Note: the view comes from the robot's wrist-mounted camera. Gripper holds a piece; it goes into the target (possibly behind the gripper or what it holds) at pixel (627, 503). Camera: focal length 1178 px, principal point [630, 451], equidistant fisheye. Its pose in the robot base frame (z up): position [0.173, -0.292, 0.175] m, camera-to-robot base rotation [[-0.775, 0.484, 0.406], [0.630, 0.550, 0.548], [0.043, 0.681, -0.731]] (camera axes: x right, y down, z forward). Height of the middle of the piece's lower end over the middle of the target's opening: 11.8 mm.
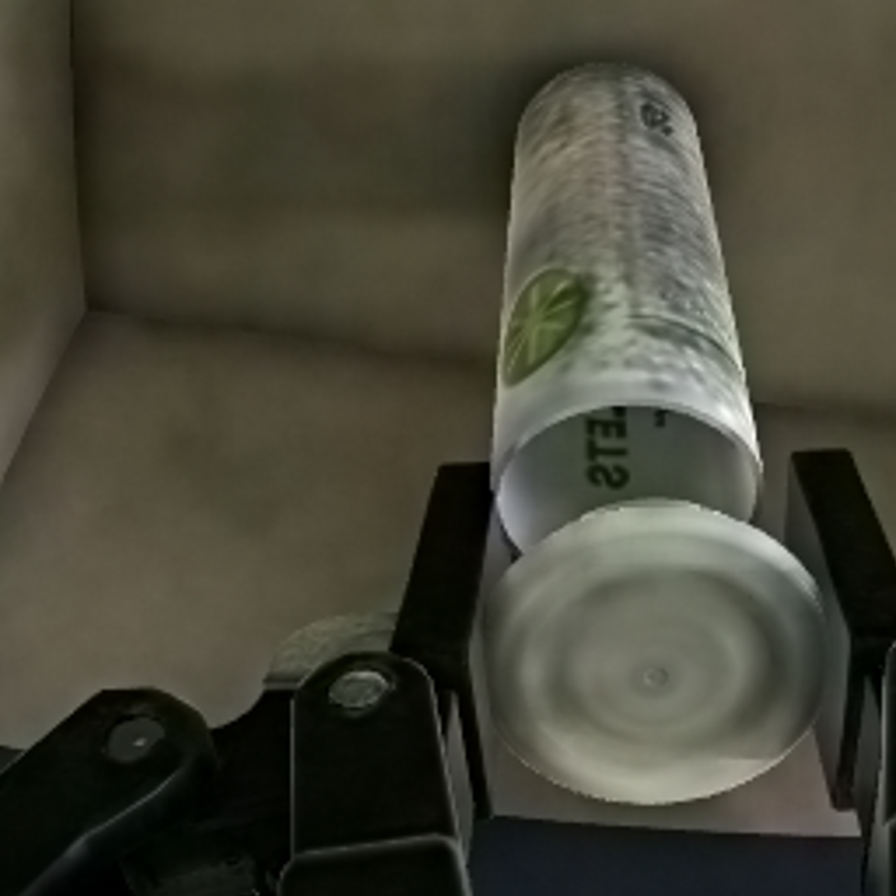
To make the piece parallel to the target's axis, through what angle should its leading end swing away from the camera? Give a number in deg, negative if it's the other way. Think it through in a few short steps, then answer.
Leading end at [651, 613]
10 mm back along its center line: [655, 672]
If it were straight, that would be at [656, 692]
The difference has a component of 16.3 px closer to the camera
At about 5.97 px/mm, that's 16.3 / 5.97 = 2.7 mm
Its rear end leans asin(2.7 / 10) = 16° that way, so its leading end points farther from the camera
So: -16

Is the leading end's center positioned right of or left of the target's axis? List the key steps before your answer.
Leading end at [651, 613], target at [627, 503]
Gap along the axis ≈ 11.8 mm
Pushed straight in, it lands at [645, 530]
Its miss has a component of 16.1 px right
Scale that way ≈ 9.18 px/mm
Offset = 16.1 / 9.18 = 1.8 mm
So: right

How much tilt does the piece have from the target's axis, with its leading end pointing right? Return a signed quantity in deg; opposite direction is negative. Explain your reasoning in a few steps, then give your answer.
Leading end at [651, 613]
10 mm back along its center line: [655, 672]
If it were straight, that would be at [656, 692]
The difference has a component of 0.2 px left
At about 10.29 px/mm, that's 0.2 / 10.29 = 0.0 mm
Its rear end leans asin(0.0 / 10) = 0° that way
So: 0

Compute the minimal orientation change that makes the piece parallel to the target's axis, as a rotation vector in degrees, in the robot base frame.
[-13, 9, 0]

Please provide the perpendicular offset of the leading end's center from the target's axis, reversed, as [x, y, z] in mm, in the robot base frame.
[-1.2, -4.6, 0.0]

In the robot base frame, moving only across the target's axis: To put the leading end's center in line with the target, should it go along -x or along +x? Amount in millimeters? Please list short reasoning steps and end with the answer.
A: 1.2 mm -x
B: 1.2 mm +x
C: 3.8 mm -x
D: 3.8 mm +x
Move right ≈ -1.7 mm, along [-0.81, 0.59, 0.00]
Move farther from the camera ≈ -4.4 mm, along [0.59, 0.81, 0.00]
x: -1.7 × -0.81 + -4.4 × 0.59 = -1.2 mm
So: A

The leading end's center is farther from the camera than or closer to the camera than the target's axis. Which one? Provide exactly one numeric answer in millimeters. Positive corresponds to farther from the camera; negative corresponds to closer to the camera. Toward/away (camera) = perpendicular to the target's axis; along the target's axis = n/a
4.4

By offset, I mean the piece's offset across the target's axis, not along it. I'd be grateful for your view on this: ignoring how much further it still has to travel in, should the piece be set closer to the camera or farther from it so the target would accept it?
closer

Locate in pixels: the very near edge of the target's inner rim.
[620, 404]

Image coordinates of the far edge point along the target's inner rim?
[633, 587]

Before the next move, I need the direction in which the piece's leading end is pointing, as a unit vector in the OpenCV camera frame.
[-0.03, -0.46, 0.89]

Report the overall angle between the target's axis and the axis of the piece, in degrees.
16 degrees
